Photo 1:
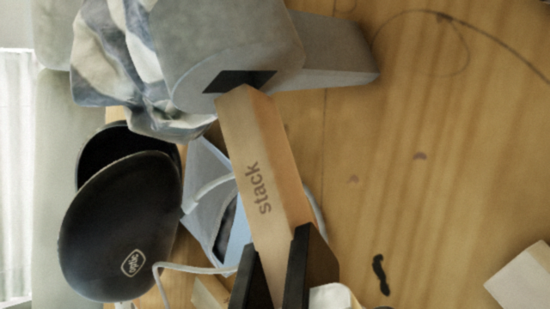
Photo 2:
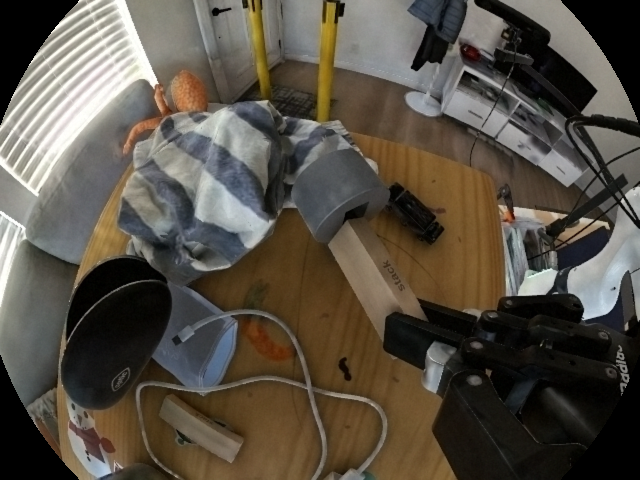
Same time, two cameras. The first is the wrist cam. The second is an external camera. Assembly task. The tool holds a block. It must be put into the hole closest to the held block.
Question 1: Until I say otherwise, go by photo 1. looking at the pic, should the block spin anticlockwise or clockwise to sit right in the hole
anticlockwise
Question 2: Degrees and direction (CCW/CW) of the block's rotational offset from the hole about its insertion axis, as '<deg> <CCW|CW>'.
27 CW
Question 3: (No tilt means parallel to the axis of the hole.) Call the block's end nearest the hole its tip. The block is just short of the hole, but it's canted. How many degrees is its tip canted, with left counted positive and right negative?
-4°
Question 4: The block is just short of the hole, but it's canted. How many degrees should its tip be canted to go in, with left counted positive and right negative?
+4°
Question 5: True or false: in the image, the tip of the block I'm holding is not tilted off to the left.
True
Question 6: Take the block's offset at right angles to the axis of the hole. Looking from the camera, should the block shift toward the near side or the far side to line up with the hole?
Near side
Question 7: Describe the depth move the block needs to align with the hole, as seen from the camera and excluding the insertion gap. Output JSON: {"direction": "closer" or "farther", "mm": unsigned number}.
{"direction": "closer", "mm": 9}
